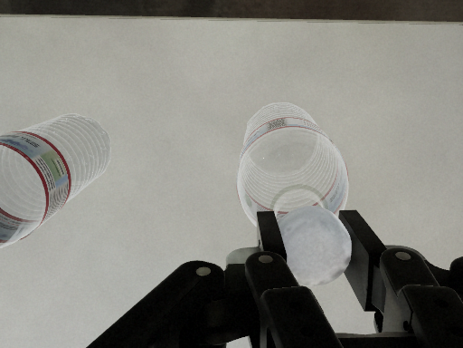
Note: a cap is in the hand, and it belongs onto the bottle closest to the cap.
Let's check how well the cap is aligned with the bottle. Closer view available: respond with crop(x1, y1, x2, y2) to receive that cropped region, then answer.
crop(230, 160, 360, 290)
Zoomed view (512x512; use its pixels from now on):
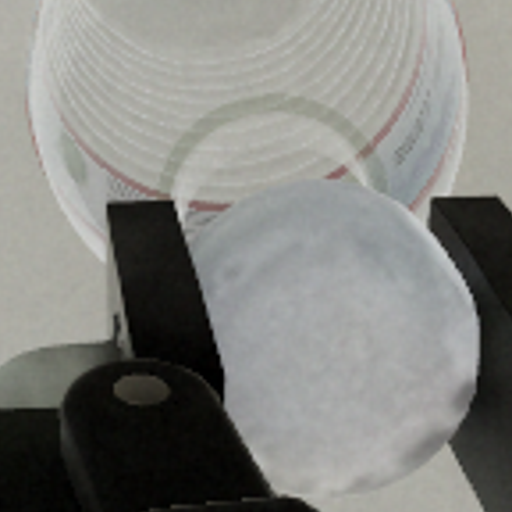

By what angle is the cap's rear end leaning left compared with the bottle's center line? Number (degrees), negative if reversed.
-6

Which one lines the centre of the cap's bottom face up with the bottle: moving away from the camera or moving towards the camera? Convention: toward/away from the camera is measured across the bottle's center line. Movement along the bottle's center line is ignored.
away

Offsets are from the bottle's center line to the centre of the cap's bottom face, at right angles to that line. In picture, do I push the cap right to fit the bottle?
No

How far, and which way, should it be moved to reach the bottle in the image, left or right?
1.1 mm left
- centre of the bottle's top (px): (280, 240)
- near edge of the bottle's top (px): (257, 148)
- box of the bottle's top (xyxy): [180, 146, 380, 332]
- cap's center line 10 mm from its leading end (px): (332, 358)
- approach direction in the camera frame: [0.07, -0.27, 0.96]
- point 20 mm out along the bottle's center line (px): (297, 316)
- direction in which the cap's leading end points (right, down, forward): [-0.02, -0.21, 0.98]
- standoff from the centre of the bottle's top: 26.2 mm
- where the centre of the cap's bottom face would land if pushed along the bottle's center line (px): (285, 219)
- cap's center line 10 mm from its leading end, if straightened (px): (322, 364)
